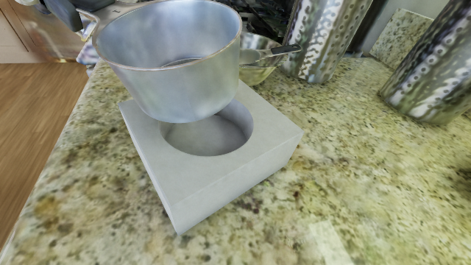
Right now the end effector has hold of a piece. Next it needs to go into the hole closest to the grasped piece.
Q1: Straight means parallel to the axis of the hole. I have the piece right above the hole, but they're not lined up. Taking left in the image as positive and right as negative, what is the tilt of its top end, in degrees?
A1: 10°

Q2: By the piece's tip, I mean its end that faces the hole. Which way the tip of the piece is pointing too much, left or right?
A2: It points too much to the right.

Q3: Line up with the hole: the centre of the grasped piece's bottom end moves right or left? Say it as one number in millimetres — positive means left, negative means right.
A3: -15.3

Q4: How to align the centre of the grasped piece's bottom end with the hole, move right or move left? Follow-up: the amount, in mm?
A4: right, 15.3 mm

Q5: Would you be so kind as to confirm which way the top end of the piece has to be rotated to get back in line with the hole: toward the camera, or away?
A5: Away

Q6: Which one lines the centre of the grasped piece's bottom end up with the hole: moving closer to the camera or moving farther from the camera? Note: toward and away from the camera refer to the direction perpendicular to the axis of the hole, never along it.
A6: closer

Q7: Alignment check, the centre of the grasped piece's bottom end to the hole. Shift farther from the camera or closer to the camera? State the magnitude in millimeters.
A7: closer, 7.4 mm
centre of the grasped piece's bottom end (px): [188, 86]
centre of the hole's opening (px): [207, 118]
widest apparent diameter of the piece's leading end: 101 px
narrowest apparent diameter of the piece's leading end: 64 px
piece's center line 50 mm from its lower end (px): [168, 19]
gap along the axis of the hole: 28.7 mm
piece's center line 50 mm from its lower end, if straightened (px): [184, 15]
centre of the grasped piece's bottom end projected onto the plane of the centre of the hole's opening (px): [190, 113]
